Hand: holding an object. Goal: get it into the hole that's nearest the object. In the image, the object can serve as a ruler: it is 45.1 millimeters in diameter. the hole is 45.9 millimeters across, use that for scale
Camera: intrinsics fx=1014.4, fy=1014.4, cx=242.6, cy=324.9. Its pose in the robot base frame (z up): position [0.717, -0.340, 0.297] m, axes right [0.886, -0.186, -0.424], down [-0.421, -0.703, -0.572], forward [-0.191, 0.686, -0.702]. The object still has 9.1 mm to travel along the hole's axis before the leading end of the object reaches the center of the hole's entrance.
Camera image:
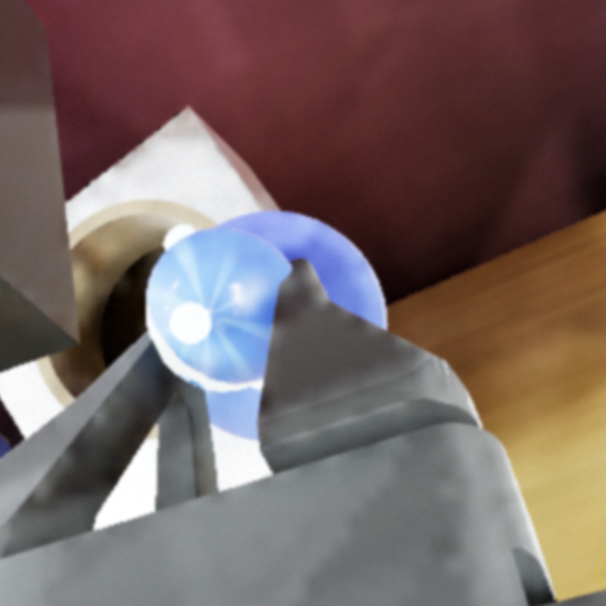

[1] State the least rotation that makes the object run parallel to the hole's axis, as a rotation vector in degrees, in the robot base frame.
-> [-4, 2, 1]
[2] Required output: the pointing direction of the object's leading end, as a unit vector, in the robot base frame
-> [0.03, 0.60, -0.80]
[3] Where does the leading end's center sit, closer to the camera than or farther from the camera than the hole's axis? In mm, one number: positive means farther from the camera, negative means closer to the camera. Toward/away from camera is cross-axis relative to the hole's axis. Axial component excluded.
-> -31
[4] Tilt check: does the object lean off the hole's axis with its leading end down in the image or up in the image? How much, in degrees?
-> Up, 4°
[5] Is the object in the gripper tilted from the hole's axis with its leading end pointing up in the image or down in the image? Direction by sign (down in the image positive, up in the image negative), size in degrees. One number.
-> -4
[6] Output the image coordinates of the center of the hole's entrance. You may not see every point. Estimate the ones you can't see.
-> (140, 318)
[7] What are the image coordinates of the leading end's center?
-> (274, 326)
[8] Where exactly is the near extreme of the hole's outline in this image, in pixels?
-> (237, 352)
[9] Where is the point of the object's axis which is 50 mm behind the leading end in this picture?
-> (199, 318)
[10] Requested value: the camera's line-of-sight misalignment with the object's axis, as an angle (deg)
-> 13°
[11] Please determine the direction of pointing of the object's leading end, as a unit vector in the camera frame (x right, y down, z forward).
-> [0.26, 0.03, 0.97]
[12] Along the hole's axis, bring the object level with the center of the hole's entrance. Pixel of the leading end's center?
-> (283, 331)
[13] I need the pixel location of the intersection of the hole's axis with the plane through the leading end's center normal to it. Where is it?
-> (125, 313)
